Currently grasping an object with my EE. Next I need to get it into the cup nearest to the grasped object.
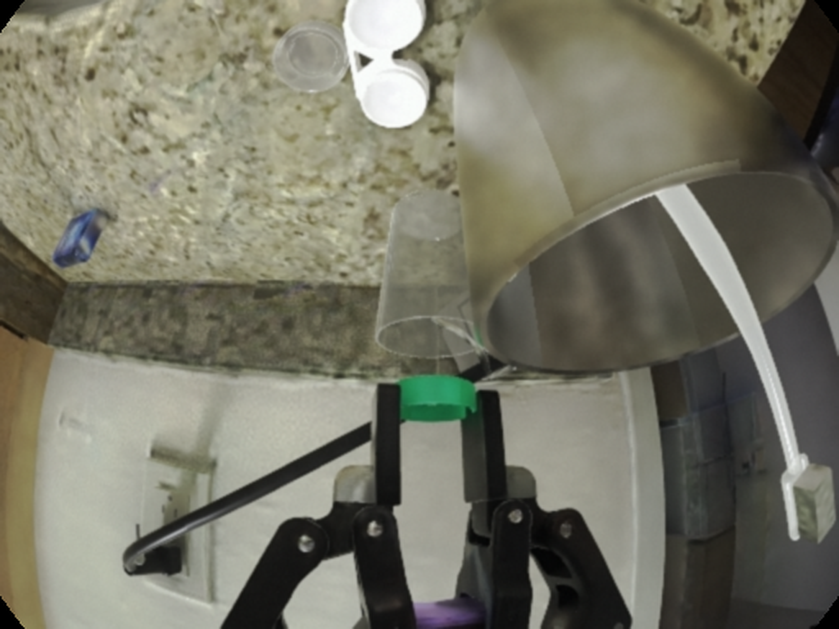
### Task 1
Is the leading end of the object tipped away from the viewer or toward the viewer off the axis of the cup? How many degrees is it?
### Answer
4° away

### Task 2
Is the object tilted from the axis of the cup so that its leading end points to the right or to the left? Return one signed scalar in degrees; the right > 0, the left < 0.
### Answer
0

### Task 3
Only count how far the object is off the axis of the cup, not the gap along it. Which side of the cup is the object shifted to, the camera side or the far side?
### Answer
The camera side, 31 mm.

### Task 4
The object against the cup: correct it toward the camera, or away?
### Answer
away
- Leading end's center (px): [432, 388]
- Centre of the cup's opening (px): [431, 340]
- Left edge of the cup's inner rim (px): [378, 340]
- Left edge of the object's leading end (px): [389, 388]
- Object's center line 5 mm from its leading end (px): [432, 401]
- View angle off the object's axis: 73°
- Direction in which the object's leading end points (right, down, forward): [0.01, -0.87, 0.48]
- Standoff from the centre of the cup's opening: 30 mm
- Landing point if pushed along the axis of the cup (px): [432, 311]
